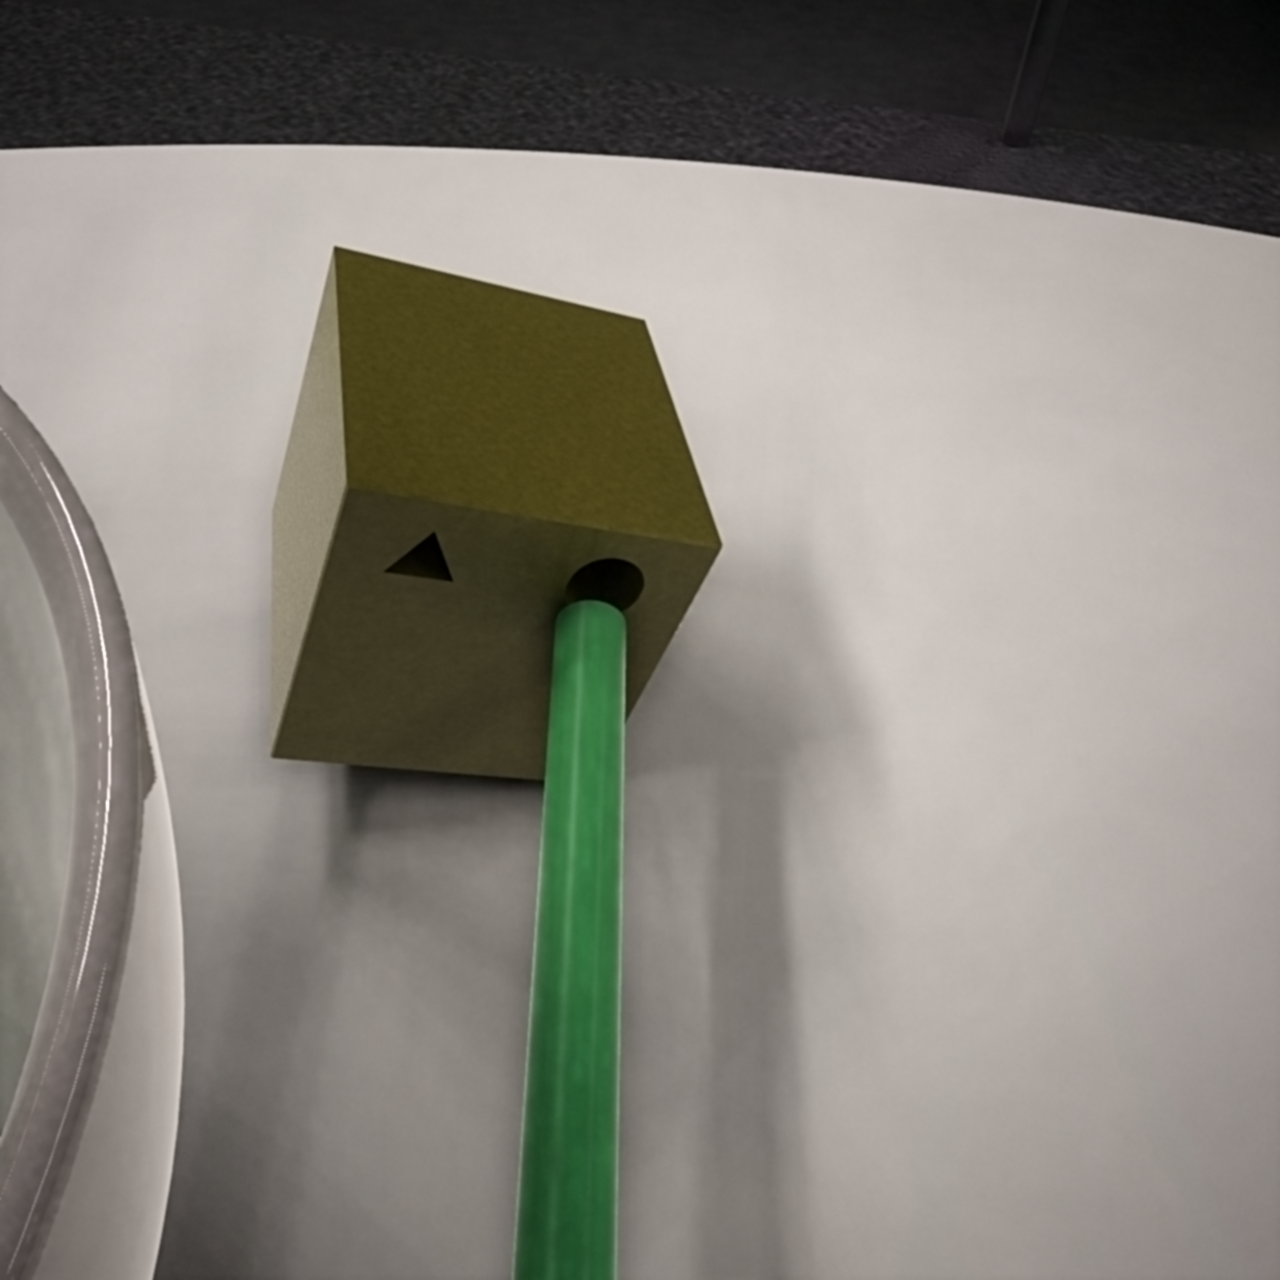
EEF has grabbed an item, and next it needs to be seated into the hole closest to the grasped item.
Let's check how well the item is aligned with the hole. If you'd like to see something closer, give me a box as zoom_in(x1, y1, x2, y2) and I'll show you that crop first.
zoom_in(450, 450, 780, 780)
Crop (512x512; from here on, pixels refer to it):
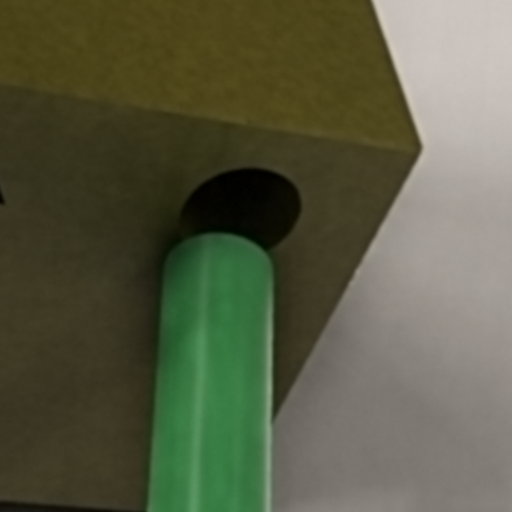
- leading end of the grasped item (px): (218, 271)
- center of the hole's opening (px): (240, 214)
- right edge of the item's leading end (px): (272, 266)
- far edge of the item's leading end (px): (227, 307)
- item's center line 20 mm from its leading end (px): (208, 489)
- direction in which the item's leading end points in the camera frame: [0.01, -0.74, 0.68]
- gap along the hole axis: 1 mm
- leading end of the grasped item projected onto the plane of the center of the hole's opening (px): (216, 261)
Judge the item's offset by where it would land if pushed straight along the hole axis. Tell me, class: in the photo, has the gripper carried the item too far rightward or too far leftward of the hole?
It has carried it too far leftward.
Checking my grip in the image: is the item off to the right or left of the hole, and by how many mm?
Left, 2 mm
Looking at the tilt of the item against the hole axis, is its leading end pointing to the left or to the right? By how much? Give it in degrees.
right, 11°
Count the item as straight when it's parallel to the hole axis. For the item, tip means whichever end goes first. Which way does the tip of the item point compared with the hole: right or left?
Right
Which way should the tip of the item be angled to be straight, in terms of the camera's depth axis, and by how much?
Toward the camera, 2°
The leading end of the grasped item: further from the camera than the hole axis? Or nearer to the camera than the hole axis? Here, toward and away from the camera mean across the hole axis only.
further
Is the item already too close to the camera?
No
